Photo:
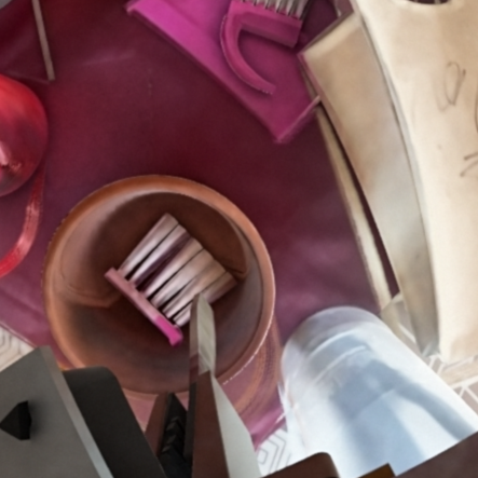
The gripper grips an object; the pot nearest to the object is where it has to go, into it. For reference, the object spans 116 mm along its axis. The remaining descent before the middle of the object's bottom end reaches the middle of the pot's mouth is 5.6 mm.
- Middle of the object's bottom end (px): (203, 303)
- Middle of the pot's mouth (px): (153, 298)
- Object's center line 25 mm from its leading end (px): (203, 322)
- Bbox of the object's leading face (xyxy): [194, 291, 213, 314]
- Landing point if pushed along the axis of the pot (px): (204, 299)
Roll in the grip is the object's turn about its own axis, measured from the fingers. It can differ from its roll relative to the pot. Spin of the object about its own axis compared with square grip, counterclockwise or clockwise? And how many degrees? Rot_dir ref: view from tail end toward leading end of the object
Counterclockwise, 1°
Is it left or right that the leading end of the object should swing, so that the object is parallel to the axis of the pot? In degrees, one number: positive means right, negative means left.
2
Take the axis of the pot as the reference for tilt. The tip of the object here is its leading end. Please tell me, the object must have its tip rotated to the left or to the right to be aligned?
To the right.
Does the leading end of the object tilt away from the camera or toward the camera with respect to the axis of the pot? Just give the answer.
Toward
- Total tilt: 3°
